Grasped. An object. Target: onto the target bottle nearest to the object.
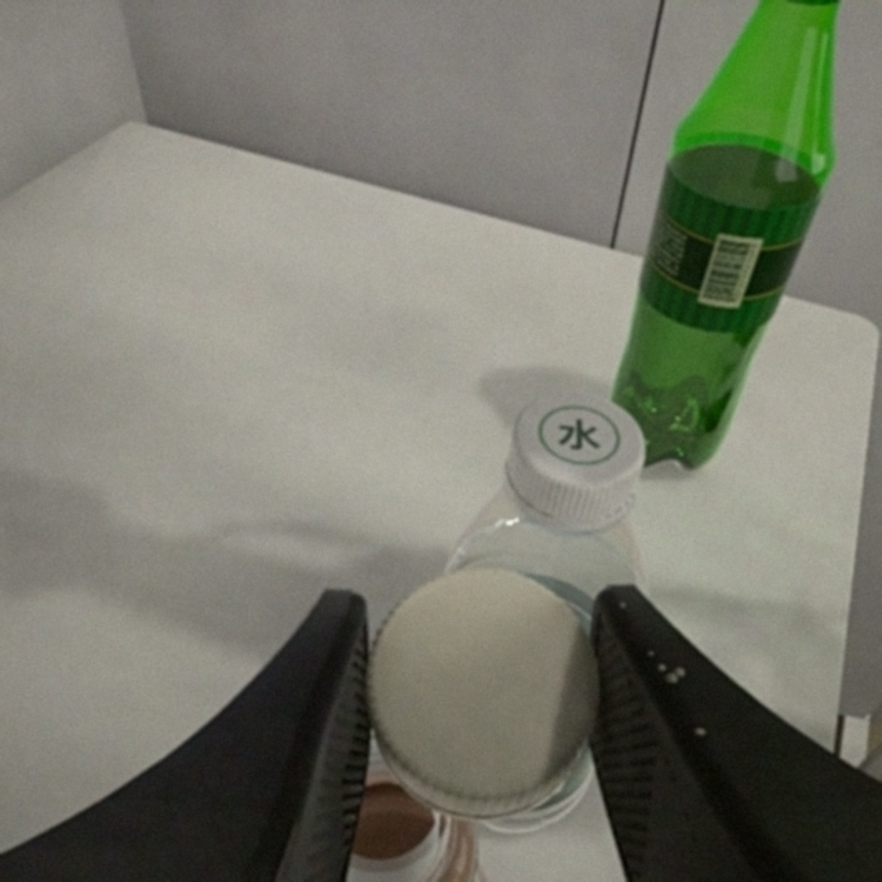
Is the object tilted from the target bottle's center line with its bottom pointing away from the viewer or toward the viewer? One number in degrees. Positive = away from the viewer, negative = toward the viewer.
12
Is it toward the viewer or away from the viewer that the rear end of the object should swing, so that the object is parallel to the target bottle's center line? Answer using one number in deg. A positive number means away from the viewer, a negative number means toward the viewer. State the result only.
12
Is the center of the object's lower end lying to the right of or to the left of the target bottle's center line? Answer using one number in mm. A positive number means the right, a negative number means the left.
15.0
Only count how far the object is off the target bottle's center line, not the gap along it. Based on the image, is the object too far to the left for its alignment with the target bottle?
No
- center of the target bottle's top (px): (381, 796)
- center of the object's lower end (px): (479, 705)
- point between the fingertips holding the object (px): (479, 637)
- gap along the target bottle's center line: 36.0 mm
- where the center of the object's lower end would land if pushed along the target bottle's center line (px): (465, 799)
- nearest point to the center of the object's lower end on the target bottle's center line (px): (377, 701)
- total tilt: 12°
